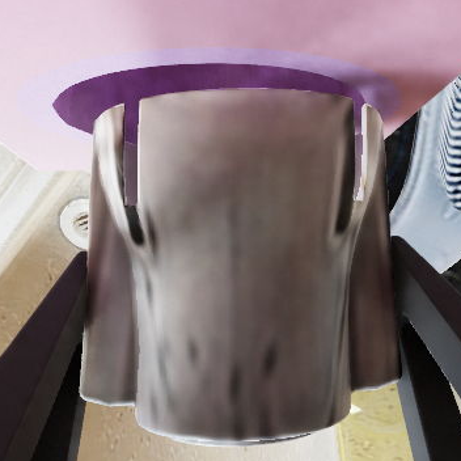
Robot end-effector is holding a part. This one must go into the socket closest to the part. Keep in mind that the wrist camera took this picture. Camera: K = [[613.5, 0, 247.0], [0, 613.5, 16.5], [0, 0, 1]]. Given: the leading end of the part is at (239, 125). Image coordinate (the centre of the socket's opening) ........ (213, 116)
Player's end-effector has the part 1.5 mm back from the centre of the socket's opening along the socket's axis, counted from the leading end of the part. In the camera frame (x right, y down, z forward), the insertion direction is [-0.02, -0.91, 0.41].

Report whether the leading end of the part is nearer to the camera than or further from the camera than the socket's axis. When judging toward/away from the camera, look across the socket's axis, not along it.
further
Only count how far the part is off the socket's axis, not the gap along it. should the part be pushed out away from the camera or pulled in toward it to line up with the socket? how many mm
pulled in toward the camera, 2.9 mm
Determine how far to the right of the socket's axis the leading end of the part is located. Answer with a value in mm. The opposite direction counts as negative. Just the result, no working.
5.9
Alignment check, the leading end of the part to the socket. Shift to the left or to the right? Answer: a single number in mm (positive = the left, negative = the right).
5.9
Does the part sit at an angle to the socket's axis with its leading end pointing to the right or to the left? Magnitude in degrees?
left, 1.2 degrees
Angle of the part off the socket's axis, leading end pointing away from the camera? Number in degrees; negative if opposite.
-1.0
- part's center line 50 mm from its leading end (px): (248, 379)
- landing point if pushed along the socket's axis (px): (239, 119)
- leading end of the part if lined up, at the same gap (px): (213, 122)
